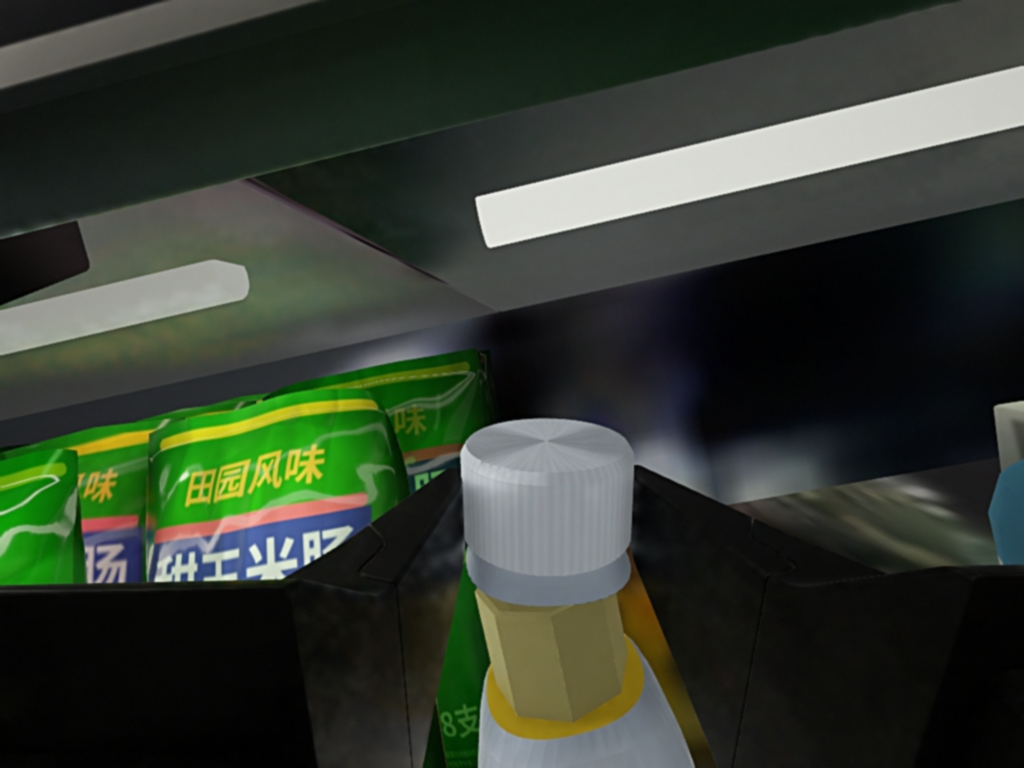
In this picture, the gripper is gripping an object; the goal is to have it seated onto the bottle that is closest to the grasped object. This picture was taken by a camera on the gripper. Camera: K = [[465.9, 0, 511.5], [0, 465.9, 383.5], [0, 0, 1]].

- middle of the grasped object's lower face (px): [546, 552]
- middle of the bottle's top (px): [542, 576]
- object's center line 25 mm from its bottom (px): [546, 447]
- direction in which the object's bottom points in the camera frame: [0.01, 0.98, 0.21]
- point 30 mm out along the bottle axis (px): [515, 449]
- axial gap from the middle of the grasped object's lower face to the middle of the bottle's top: 5.6 mm
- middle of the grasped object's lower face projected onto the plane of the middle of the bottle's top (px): [551, 575]
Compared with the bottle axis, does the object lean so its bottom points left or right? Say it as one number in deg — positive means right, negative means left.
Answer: -10.8
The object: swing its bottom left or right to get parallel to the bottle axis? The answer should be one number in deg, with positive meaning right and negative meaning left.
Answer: 10.8
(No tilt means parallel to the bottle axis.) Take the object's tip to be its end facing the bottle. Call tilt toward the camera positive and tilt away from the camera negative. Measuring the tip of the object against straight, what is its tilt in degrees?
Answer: -7.1°
